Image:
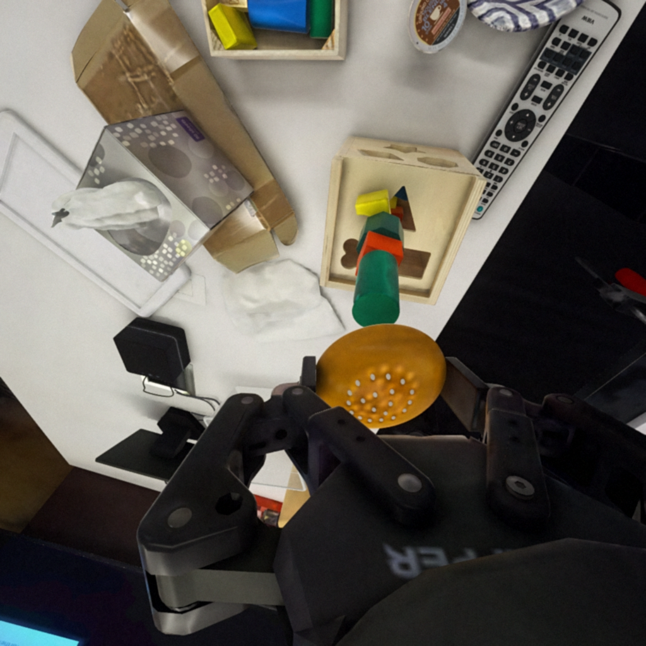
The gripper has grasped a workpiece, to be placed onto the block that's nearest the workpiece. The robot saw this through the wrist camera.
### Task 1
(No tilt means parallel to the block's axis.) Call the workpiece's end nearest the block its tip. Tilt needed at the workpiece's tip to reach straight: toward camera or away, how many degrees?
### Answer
Toward, 3°
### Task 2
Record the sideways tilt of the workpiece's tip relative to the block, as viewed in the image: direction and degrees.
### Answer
Left, 14°
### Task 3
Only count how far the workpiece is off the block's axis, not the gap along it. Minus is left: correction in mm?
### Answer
-2.8 mm
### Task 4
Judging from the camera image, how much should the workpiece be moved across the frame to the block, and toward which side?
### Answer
2.8 mm toward the left
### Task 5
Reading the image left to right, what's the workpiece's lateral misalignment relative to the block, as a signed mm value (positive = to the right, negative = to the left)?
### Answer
+2.8 mm
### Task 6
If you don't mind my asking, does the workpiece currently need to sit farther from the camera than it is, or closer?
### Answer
closer
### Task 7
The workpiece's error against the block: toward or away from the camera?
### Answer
Away
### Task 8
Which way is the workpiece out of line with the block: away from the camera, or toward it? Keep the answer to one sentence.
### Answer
It is out of line away from the camera.
